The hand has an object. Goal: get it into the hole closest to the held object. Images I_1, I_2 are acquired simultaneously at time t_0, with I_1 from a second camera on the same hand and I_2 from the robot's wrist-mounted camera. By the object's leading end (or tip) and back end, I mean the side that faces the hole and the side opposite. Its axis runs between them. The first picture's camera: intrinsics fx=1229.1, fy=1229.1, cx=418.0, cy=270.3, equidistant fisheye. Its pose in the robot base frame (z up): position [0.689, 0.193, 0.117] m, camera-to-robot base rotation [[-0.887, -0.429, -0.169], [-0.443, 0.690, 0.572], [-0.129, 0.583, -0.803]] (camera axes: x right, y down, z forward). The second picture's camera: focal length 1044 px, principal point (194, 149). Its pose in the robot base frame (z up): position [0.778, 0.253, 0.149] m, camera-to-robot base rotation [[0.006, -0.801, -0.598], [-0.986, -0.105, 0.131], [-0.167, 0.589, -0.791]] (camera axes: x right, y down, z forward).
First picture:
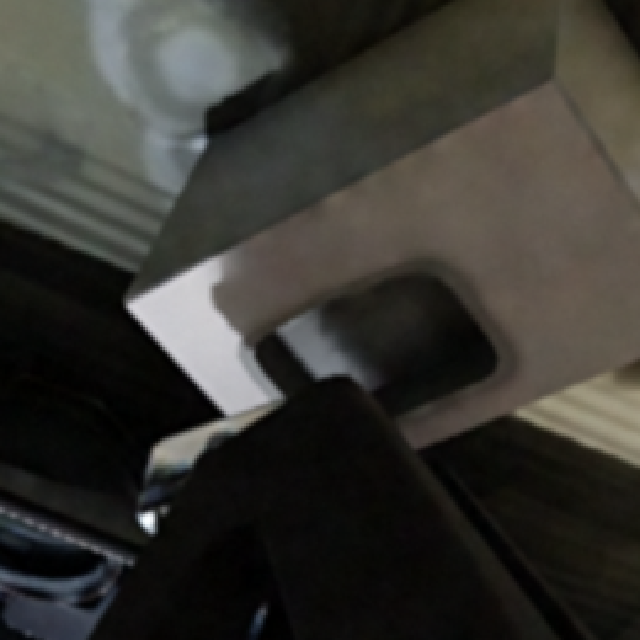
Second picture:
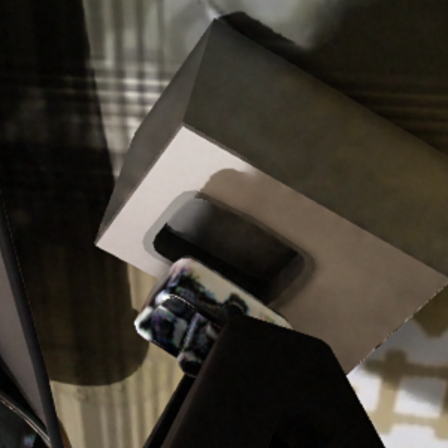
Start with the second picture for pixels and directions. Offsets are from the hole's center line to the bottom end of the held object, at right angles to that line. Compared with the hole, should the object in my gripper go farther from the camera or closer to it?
It should go farther from the camera.
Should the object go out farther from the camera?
Yes
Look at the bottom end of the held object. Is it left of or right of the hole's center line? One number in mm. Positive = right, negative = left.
1
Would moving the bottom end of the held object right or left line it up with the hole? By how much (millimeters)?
1 mm left
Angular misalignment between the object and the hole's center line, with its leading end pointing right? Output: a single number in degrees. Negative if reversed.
7
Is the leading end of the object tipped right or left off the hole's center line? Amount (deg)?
7° right
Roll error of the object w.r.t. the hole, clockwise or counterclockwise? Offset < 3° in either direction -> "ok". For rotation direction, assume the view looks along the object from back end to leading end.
ok
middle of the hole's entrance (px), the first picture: (372, 357)
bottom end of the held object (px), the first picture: (269, 456)
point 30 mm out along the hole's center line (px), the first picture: (310, 606)
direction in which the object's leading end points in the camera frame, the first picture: [0.19, -0.65, 0.74]
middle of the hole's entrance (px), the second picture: (229, 252)
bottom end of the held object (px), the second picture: (222, 308)
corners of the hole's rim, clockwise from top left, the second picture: (192, 189), (315, 258), (264, 312), (146, 247)
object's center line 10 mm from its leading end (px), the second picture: (202, 361)
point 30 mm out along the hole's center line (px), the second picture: (197, 405)
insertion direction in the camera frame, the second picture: [0.17, -0.59, 0.79]
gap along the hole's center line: 19 mm
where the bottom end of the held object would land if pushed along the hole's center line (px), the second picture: (240, 220)
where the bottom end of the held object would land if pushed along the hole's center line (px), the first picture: (313, 316)
